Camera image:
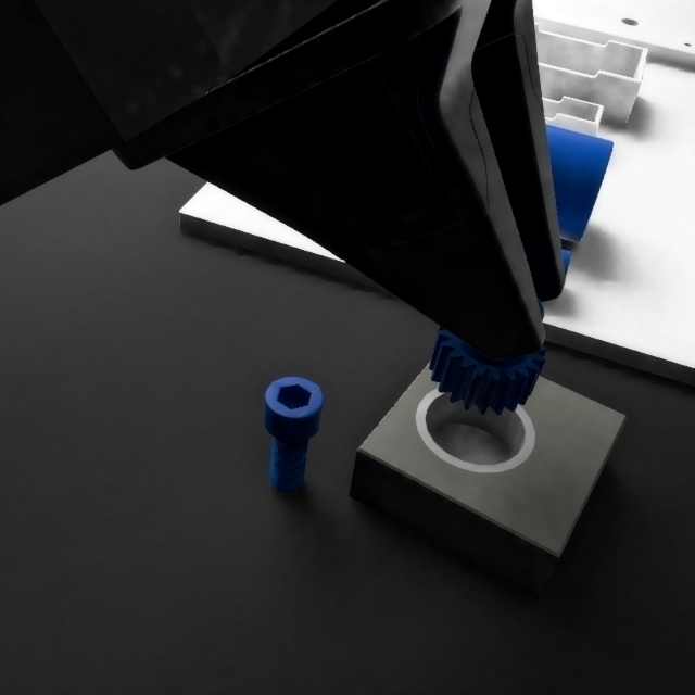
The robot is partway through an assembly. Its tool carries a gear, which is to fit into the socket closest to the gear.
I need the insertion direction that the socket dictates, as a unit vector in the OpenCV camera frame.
[-0.11, 0.74, 0.67]

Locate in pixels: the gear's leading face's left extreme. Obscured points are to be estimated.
[430, 359]

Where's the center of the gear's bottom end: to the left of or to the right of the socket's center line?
Left

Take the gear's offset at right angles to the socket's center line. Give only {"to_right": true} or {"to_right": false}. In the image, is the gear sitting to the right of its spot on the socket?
{"to_right": false}

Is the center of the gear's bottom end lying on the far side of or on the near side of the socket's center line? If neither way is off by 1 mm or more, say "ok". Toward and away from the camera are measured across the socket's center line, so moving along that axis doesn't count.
Near side

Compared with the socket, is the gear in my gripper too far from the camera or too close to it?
It's too close to the camera.

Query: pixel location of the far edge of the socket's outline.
[485, 392]

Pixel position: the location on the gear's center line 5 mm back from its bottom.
[486, 359]

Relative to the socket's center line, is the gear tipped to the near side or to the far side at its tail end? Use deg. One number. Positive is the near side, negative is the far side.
1

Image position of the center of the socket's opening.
[475, 425]

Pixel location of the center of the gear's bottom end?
[480, 375]

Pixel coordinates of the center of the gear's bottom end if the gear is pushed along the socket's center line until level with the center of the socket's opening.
[461, 436]

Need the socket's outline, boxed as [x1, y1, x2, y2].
[425, 389, 525, 464]

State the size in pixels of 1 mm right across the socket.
4.4

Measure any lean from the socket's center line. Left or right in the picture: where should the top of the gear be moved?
Left
